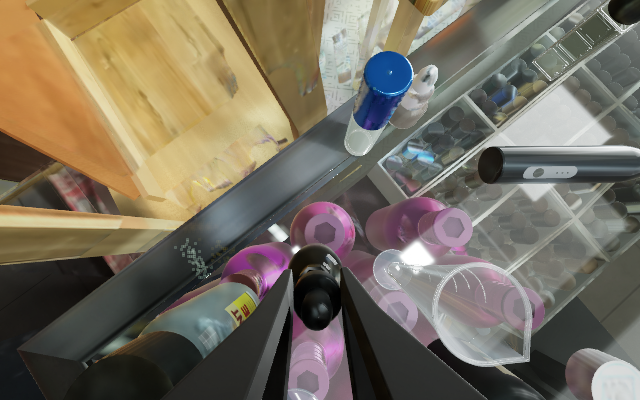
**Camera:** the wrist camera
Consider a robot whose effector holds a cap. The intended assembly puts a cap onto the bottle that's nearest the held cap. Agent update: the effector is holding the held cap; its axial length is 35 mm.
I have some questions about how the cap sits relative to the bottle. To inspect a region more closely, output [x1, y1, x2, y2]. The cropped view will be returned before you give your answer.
[280, 260, 380, 360]
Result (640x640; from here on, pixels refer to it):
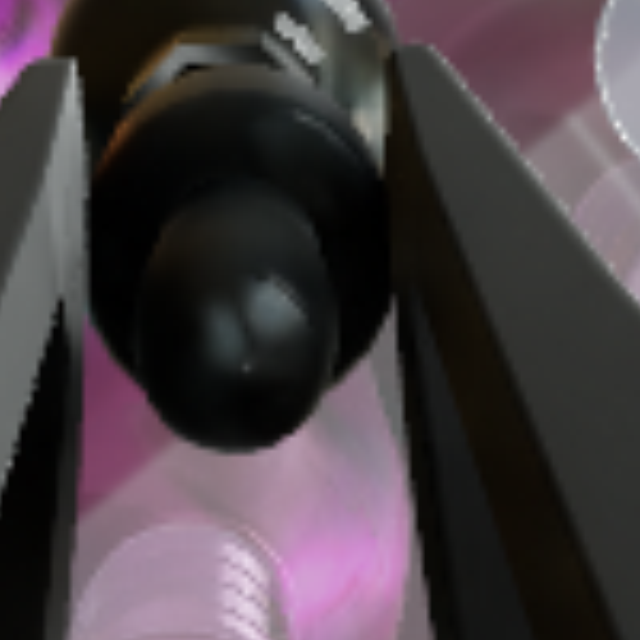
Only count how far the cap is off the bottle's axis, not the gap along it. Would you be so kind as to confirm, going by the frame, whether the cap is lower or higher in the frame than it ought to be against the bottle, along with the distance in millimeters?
Lower, 3 mm
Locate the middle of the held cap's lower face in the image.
(239, 211)
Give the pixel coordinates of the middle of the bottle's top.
(221, 146)
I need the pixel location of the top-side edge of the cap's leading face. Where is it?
(239, 60)
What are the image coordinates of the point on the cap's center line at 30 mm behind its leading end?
(234, 343)
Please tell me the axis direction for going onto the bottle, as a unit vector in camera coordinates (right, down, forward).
[-0.01, 0.13, 0.99]
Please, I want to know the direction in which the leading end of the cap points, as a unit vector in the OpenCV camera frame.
[0.00, 0.13, 0.99]
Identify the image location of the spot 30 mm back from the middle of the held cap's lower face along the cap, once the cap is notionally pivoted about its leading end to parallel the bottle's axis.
(237, 339)
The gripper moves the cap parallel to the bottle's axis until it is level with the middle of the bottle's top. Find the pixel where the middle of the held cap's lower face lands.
(239, 187)
